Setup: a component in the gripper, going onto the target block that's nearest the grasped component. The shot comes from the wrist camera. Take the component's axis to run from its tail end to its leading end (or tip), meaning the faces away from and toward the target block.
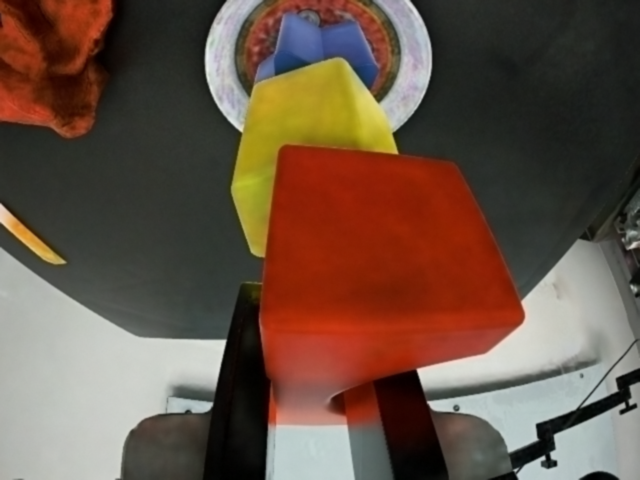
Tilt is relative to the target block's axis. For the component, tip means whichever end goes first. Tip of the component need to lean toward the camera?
Yes
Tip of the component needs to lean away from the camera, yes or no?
No
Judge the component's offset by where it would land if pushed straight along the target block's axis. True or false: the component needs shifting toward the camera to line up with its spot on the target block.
True
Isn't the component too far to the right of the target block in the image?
Yes
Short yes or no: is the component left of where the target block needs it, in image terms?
No
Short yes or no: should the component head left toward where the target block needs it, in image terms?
Yes
